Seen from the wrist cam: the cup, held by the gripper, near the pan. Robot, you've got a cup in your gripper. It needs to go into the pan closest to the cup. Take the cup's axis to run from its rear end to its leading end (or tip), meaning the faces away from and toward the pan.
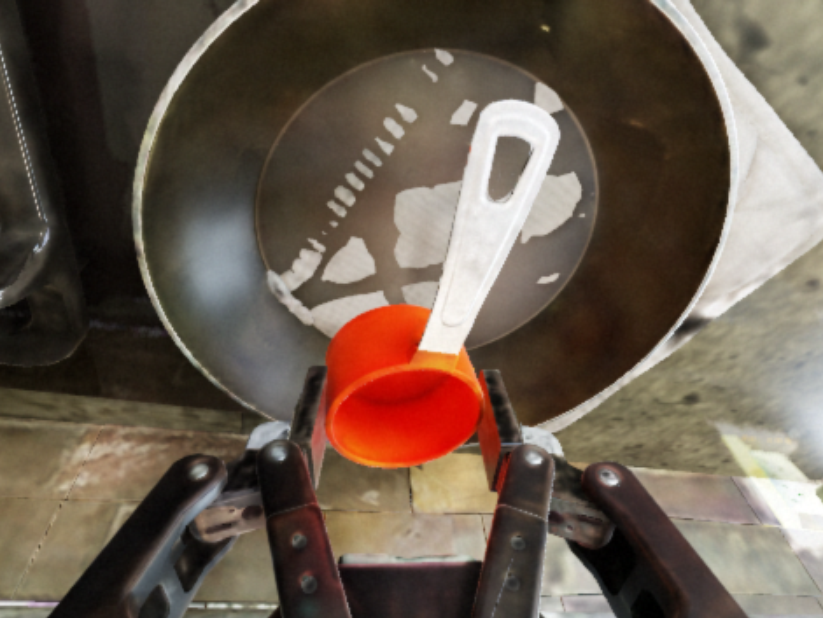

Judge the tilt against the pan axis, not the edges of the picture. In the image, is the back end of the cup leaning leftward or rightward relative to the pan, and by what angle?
Rightward, 5°
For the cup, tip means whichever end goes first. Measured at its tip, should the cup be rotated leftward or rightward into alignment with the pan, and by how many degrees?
Rightward, 5°
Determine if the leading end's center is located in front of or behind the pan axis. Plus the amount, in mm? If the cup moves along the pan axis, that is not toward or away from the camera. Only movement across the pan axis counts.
Behind, 20.2 mm
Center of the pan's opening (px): (439, 295)
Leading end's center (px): (394, 355)
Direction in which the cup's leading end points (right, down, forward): [-0.16, -0.66, 0.74]
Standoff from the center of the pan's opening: 7.3 mm
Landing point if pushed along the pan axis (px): (393, 342)
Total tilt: 5 deg
